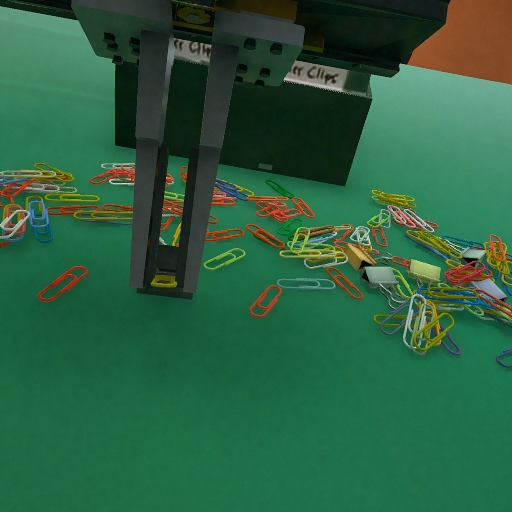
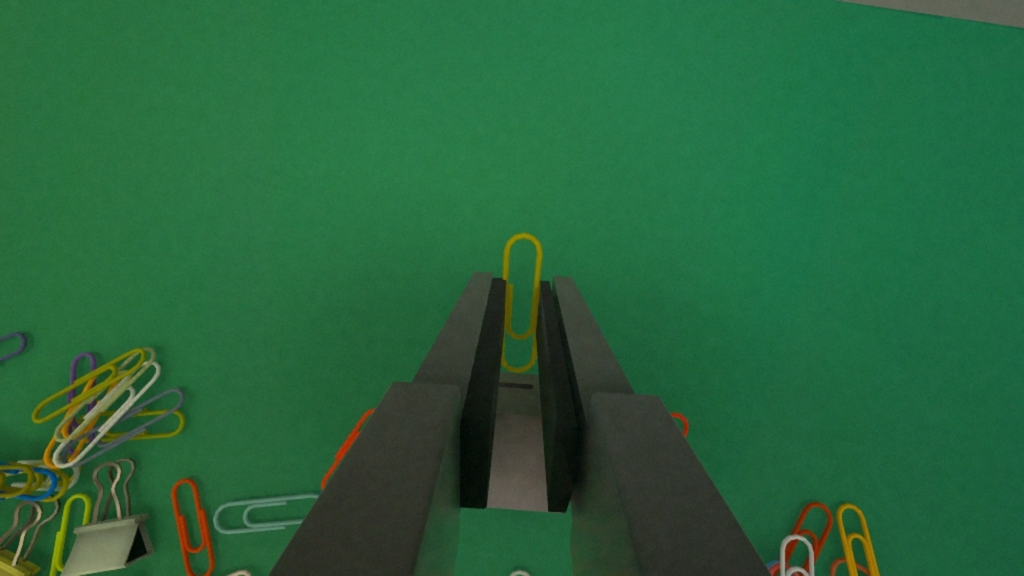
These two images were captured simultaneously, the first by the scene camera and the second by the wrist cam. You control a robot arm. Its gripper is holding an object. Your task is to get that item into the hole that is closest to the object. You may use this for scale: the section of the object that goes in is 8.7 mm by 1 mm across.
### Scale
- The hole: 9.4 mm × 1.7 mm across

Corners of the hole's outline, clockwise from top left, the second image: [493, 381], [534, 384], [534, 389], [492, 386]
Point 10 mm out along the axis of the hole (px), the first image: [168, 272]
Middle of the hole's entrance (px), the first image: [169, 271]
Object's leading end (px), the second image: [516, 372]
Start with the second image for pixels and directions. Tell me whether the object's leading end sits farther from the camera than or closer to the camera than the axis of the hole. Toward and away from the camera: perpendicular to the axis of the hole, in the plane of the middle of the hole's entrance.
Farther
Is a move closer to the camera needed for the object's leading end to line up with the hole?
Yes
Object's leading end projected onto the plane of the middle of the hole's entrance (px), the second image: [516, 380]
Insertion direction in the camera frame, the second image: [-0.06, 0.92, 0.39]
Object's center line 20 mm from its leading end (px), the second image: [522, 292]
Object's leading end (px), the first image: [166, 276]
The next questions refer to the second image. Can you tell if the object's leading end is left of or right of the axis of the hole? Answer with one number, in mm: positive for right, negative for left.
0
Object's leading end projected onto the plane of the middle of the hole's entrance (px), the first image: [167, 276]
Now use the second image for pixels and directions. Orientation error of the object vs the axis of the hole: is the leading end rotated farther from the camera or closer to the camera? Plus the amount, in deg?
1° closer
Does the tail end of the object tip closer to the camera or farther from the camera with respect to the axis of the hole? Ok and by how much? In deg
1° farther
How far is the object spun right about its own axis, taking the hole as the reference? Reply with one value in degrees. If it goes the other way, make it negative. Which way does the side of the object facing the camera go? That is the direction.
+3
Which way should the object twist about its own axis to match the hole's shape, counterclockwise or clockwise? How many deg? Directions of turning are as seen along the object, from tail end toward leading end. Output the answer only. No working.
3° clockwise
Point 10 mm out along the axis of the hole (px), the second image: [516, 347]
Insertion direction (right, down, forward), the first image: [-0.15, -0.01, 0.99]
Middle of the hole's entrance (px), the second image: [513, 385]
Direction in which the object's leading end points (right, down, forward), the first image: [-0.14, -0.03, 0.99]
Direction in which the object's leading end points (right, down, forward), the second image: [-0.06, 0.93, 0.37]
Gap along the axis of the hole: 2 mm
